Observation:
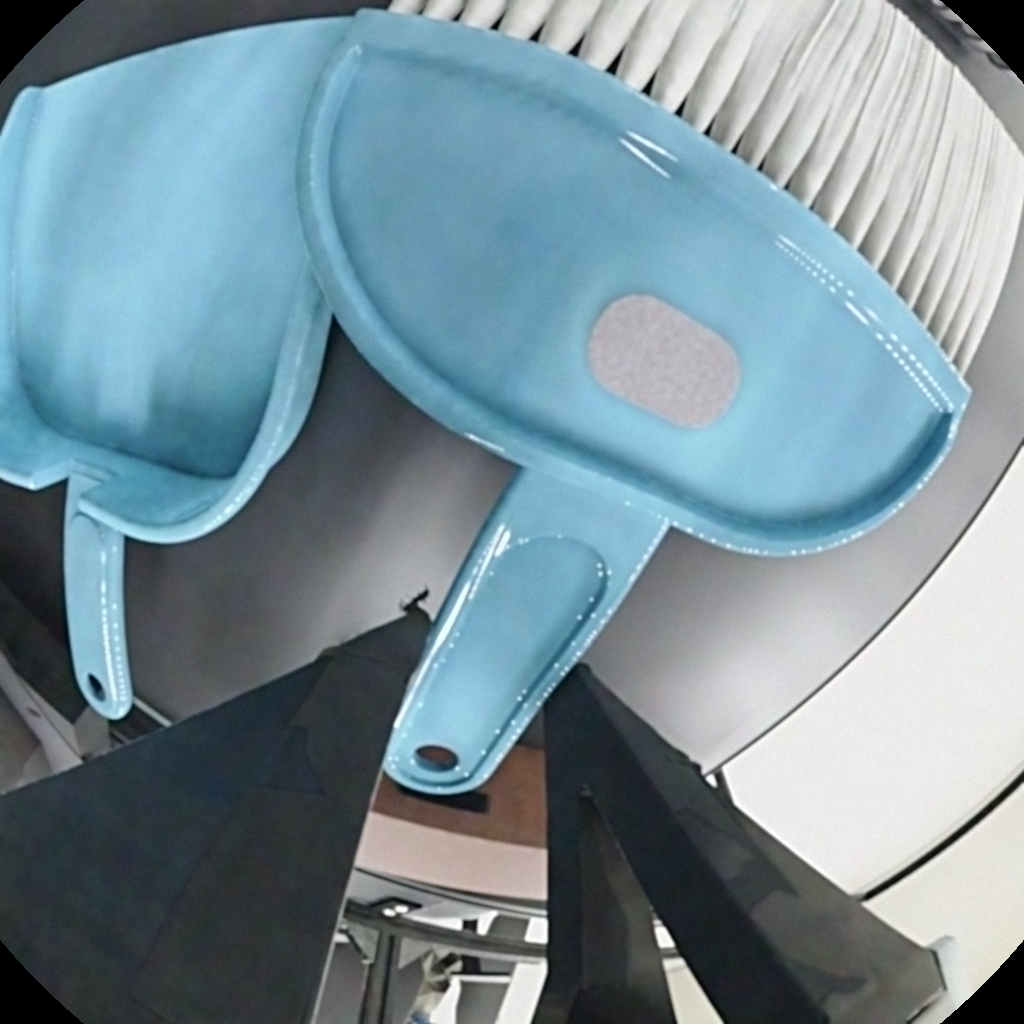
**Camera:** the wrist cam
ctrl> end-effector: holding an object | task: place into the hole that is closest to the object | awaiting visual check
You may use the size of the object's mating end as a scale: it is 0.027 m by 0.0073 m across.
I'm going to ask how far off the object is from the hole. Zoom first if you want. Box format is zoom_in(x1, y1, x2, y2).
zoom_in(170, 380, 770, 980)
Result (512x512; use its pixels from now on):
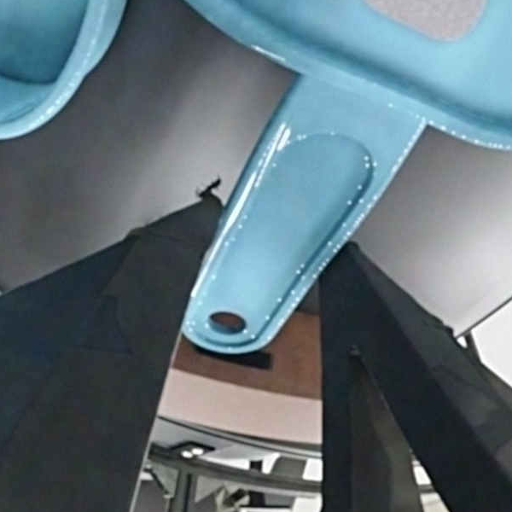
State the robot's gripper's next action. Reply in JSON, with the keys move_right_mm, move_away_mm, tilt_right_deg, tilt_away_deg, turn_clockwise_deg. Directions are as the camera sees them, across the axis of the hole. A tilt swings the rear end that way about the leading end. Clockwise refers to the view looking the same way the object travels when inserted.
{"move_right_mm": 8.4, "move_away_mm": 15.0, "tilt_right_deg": -3, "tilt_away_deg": -3, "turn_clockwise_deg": 0}
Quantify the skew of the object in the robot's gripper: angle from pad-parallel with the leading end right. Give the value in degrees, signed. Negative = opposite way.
-1
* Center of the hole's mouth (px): [233, 353]
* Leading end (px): [211, 341]
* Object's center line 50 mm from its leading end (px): [284, 230]
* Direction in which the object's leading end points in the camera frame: [-0.44, 0.83, 0.35]
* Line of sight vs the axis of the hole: 32°
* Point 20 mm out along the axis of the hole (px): [250, 327]
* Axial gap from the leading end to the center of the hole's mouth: 24 mm
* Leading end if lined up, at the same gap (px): [254, 321]
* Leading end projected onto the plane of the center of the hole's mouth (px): [194, 372]
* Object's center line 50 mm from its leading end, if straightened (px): [268, 230]
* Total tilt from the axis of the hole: 5°
